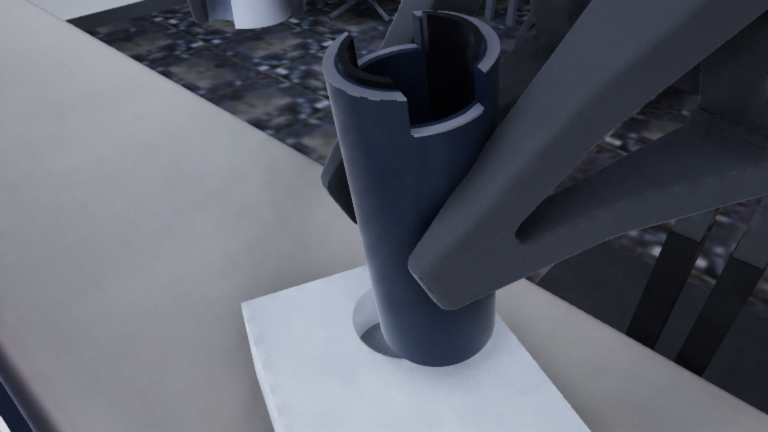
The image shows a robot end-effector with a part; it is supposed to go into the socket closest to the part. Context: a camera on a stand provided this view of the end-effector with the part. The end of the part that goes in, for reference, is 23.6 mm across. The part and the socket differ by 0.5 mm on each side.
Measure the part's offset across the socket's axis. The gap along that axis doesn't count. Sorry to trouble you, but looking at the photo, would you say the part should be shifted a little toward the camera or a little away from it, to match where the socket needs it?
away
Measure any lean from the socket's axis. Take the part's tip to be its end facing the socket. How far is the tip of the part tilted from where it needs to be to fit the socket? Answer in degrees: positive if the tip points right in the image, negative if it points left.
+7.1°
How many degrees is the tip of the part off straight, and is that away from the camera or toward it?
6.0°, away from the camera
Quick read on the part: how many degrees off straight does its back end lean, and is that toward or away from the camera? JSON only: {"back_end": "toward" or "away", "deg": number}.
{"back_end": "toward", "deg": 6.0}
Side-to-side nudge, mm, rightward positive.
-7.4 mm
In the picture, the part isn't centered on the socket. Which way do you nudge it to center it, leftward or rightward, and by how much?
Leftward, 7.4 mm
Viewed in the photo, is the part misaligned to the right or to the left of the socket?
Right
